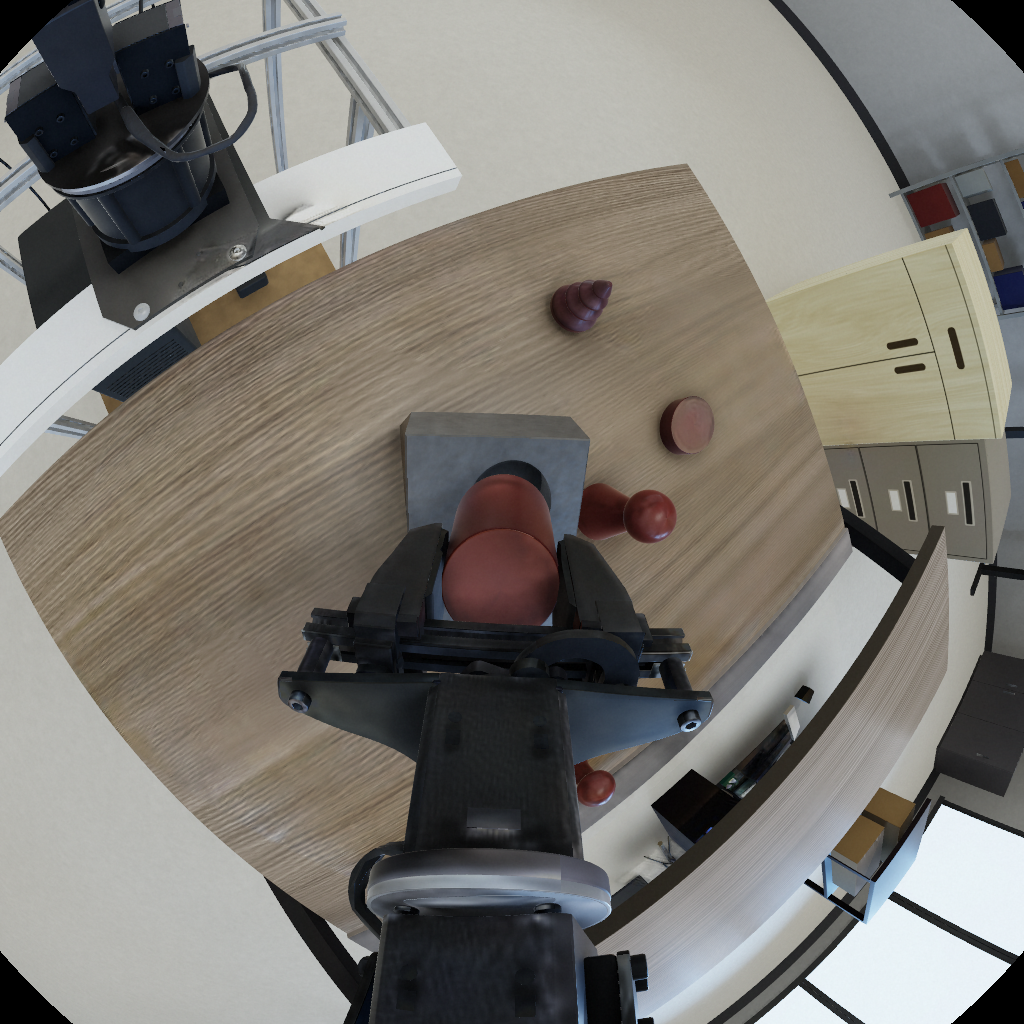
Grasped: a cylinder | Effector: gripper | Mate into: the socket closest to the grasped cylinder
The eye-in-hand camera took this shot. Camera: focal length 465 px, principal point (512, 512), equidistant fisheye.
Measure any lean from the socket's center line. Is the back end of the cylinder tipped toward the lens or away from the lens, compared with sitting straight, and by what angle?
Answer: Toward the lens, 2°

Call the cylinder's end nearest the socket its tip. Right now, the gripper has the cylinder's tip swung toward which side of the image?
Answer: Right

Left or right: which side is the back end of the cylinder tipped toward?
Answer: Left

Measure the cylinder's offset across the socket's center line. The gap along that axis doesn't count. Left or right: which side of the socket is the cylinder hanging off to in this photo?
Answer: left

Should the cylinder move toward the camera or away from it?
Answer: away
